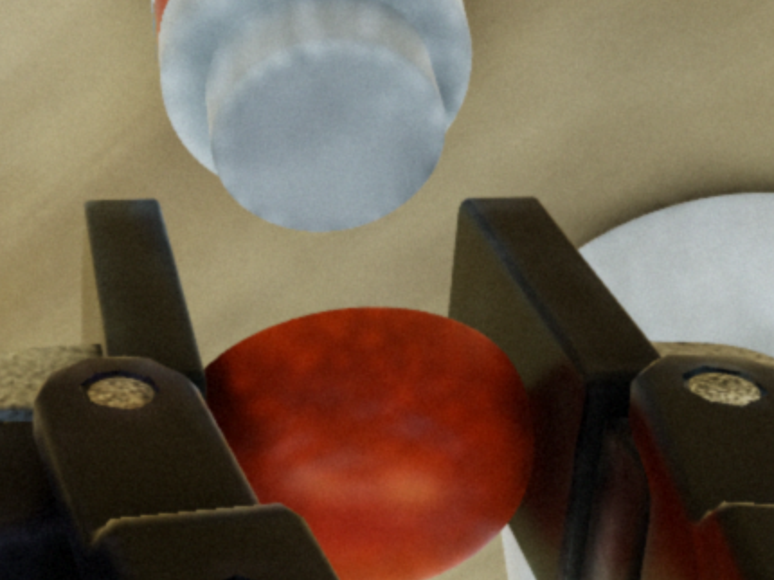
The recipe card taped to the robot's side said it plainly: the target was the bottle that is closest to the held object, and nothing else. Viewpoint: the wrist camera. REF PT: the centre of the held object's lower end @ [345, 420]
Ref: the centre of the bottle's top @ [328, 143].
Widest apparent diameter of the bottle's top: 238 px
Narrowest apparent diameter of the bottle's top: 191 px
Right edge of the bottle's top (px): [447, 121]
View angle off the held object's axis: 52.5°
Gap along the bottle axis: 27 mm
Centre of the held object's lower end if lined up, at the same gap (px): [364, 329]
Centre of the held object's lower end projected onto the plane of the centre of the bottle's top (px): [313, 228]
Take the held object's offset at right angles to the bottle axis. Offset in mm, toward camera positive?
-10 mm
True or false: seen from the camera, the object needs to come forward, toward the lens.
True
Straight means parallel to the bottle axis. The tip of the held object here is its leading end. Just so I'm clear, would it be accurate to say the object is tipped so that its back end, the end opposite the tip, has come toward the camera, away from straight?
No
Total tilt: 9.0°
